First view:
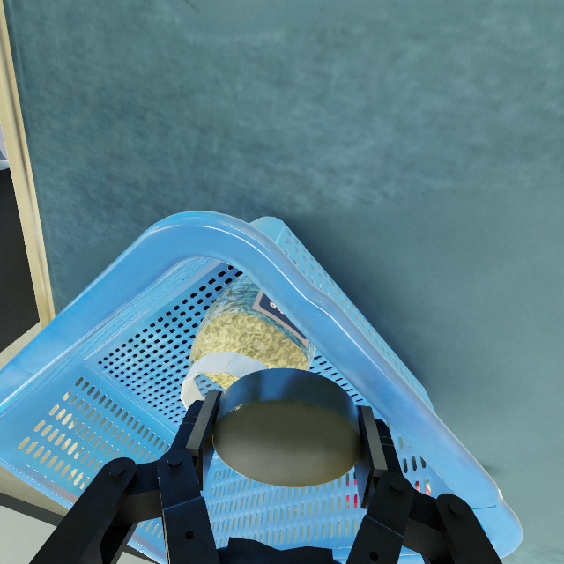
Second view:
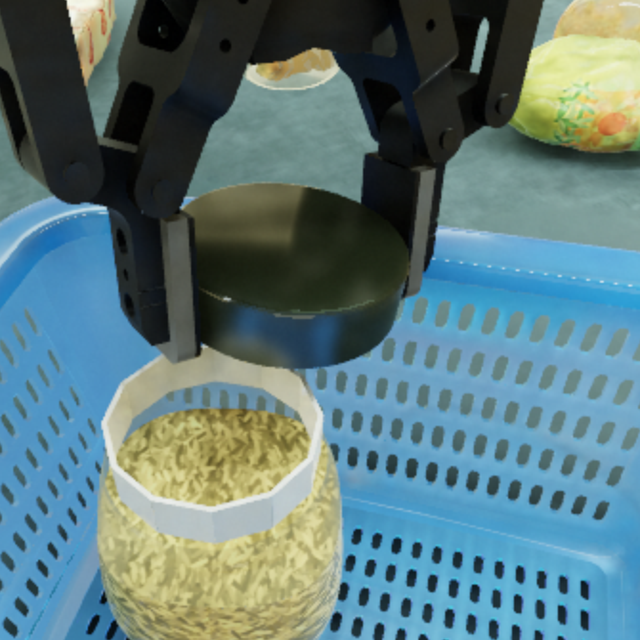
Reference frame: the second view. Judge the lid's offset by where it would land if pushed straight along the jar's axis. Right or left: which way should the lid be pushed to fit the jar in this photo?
It should be pushed to the left.

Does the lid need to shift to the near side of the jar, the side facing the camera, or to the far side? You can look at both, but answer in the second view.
near

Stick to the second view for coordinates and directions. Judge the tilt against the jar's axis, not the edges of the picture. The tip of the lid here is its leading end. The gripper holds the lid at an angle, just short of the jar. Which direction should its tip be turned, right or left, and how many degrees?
Right, 7 degrees

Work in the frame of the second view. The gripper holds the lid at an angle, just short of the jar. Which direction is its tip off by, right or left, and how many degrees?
Left, 7 degrees

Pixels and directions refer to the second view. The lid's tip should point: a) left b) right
b

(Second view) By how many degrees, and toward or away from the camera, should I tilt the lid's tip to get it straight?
4 degrees, away from the camera.

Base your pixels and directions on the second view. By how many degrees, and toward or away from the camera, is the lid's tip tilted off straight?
4 degrees, toward the camera.
